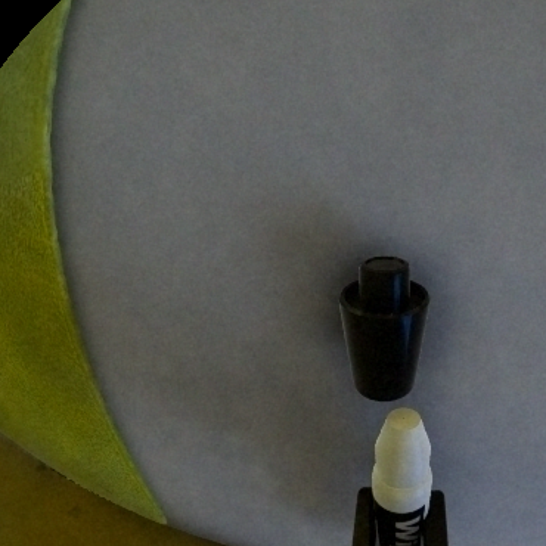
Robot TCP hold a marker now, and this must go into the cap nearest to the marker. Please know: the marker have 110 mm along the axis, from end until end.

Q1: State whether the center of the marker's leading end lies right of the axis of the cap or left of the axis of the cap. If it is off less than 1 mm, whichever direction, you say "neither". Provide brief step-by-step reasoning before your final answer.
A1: Leading end at [403, 418], cap at [384, 379]
Gap along the axis ≈ 5.0 mm
Pushed straight in, it lands at [404, 403]
Its miss has a component of 21.4 px right
Scale that way ≈ 4.22 px/mm
Offset = 21.4 / 4.22 = 5.1 mm
So: Right

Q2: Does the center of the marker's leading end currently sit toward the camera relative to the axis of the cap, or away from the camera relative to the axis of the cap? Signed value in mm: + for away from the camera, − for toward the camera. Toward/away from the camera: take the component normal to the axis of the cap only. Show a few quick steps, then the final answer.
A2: Leading end at [403, 418], cap at [384, 379]
Gap along the axis ≈ 5.0 mm
Pushed straight in, it lands at [404, 403]
Its miss has a component of 23.1 px toward the camera
Scale that way ≈ 2.85 px/mm
Offset = 23.1 / 2.85 = 8.1 mm
So: -8.1

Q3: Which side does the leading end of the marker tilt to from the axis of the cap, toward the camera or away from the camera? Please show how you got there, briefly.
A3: Leading end at [403, 418]
50 mm back along its center line: [400, 524]
If it were straight, that would be at [397, 513]
The difference has a component of 10.8 px toward the camera
At about 2.51 px/mm, that's 10.8 / 2.51 = 4.3 mm
Its back end leans asin(4.3 / 50) = 5° that way, so its leading end points away from the camera
So: Away

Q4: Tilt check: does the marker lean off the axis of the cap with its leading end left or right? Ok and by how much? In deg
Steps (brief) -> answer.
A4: Leading end at [403, 418]
50 mm back along its center line: [400, 524]
If it were straight, that would be at [397, 513]
The difference has a component of 2.5 px right
At about 2.89 px/mm, that's 2.5 / 2.89 = 0.9 mm
Its back end leans asin(0.9 / 50) = 1° that way, so its leading end points left
So: 1° left

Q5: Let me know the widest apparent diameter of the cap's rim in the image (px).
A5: 59

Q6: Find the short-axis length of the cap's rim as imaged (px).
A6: 39

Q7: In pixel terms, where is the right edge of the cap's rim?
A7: [413, 380]

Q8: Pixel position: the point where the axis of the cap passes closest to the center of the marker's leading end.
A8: [384, 394]
